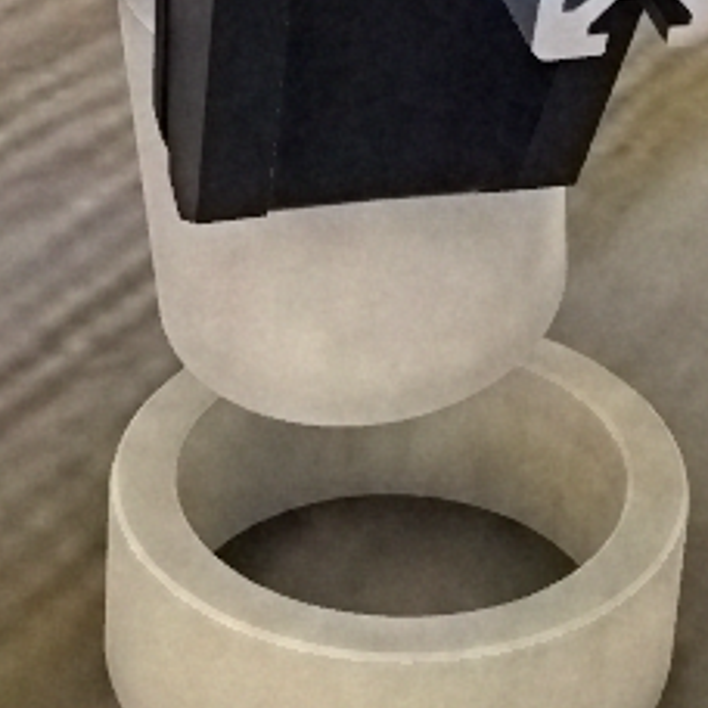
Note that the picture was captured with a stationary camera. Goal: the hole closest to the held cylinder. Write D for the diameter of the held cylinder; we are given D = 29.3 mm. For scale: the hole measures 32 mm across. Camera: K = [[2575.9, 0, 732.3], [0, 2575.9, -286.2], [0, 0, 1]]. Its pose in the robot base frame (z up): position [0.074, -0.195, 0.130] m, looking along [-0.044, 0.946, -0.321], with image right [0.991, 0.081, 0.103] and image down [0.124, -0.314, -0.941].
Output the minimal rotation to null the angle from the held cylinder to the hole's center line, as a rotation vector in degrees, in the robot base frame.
[-13, 4, 0]
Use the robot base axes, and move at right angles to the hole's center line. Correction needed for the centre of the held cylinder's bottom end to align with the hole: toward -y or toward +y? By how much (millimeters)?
-y, 3.1 mm
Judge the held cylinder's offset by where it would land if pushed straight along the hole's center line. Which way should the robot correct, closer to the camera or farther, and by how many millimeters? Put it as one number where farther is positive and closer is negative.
-3.8 mm
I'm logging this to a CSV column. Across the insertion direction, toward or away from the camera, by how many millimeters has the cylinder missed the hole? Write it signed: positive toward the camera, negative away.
-3.8
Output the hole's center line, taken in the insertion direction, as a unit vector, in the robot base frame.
[0.00, 0.00, -1.00]
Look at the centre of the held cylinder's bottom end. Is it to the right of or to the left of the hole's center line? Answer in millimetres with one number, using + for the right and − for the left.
-3.8
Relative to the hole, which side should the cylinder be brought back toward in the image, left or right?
Right
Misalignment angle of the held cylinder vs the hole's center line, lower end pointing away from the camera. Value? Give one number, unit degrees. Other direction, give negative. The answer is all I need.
+12
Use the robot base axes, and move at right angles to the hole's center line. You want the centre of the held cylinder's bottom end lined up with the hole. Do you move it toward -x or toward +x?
+x
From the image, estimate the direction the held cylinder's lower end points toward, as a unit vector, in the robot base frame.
[0.07, 0.22, -0.97]
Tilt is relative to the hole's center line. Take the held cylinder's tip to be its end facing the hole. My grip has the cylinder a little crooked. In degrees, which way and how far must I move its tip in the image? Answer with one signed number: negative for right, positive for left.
6°
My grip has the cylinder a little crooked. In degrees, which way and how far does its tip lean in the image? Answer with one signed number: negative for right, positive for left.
-6°
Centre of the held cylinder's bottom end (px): (364, 276)
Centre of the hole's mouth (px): (404, 463)
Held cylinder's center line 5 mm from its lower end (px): (360, 224)
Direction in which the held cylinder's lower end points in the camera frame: [-0.01, 0.85, 0.52]
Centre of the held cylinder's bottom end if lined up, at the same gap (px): (416, 307)
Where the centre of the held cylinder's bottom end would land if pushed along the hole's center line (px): (354, 431)
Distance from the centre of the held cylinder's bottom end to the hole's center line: 5.4 mm
